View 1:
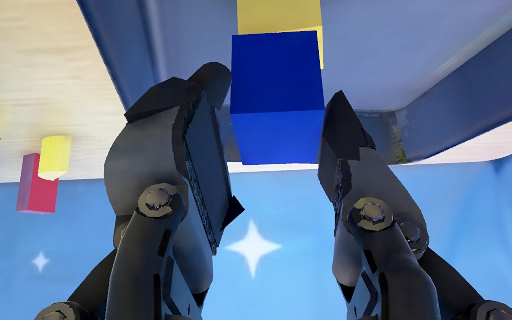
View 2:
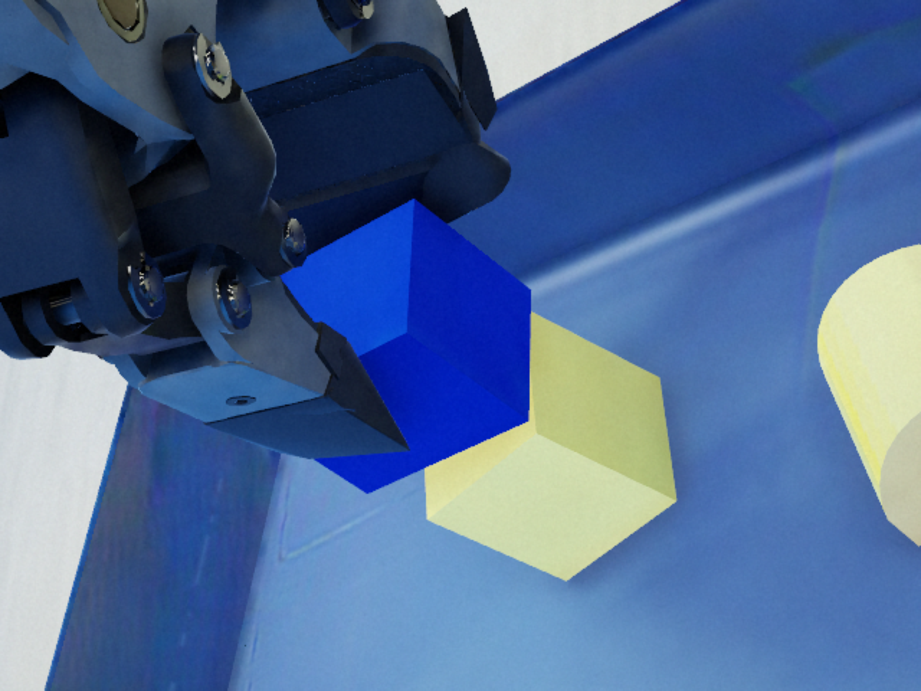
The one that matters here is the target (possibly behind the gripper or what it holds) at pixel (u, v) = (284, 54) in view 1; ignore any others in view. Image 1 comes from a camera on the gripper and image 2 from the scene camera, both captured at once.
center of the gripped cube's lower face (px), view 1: (275, 68)
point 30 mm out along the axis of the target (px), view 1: (288, 133)
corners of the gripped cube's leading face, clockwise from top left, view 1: (232, 35), (316, 30), (309, 95), (243, 98)
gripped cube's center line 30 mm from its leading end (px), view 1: (278, 141)
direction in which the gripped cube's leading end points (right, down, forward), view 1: [-0.01, -0.90, 0.43]
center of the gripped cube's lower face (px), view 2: (449, 392)
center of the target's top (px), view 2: (475, 413)
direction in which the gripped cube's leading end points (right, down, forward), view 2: [0.65, 0.47, 0.60]
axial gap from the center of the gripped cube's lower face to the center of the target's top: 4.2 mm
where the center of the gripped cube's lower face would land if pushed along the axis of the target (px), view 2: (468, 401)
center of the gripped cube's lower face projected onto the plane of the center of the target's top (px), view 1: (274, 58)

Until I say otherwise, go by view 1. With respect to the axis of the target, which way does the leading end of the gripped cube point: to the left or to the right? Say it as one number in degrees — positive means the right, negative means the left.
0

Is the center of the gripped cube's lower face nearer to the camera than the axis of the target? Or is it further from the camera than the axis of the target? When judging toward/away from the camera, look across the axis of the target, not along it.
further

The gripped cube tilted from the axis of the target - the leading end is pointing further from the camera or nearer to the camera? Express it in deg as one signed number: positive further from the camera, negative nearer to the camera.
10

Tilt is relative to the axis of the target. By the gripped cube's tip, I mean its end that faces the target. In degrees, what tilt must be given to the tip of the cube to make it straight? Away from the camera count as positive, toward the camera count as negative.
-10°

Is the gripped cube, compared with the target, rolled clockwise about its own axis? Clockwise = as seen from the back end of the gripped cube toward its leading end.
yes

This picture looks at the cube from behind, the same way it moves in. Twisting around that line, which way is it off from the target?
Clockwise.

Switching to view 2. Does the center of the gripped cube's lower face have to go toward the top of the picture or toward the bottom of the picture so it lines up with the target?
down

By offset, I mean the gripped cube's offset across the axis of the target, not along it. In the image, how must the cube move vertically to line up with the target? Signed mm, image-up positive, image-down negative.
-1.2 mm
